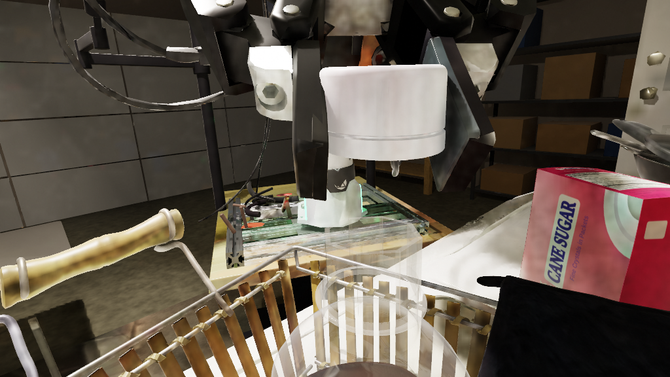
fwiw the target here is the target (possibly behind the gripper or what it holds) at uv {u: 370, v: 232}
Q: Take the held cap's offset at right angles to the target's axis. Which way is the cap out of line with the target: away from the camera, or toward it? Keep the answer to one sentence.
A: It is out of line away from the camera.
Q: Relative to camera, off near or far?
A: Far
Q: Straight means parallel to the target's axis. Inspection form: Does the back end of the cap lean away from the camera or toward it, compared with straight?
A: The back end leans 4° toward the camera.
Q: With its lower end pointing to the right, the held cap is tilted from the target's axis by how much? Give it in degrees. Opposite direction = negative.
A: -2
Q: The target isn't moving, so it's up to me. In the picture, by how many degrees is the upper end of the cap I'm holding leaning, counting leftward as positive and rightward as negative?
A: -2°
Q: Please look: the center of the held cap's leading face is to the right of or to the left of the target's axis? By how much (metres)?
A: Right, 0.0028 m
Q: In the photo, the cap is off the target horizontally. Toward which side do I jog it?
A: The left side
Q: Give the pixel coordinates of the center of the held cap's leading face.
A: (380, 145)
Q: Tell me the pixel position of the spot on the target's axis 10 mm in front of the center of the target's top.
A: (370, 197)
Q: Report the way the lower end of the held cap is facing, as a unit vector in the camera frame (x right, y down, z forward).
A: [0.03, 0.94, 0.34]
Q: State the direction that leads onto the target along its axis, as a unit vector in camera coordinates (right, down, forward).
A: [0.04, 0.96, 0.26]
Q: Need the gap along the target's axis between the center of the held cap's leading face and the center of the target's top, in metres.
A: 0.0227 m
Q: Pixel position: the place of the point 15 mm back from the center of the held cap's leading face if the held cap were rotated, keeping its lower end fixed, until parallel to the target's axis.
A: (379, 85)
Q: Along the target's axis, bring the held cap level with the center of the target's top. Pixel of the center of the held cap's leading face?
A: (380, 227)
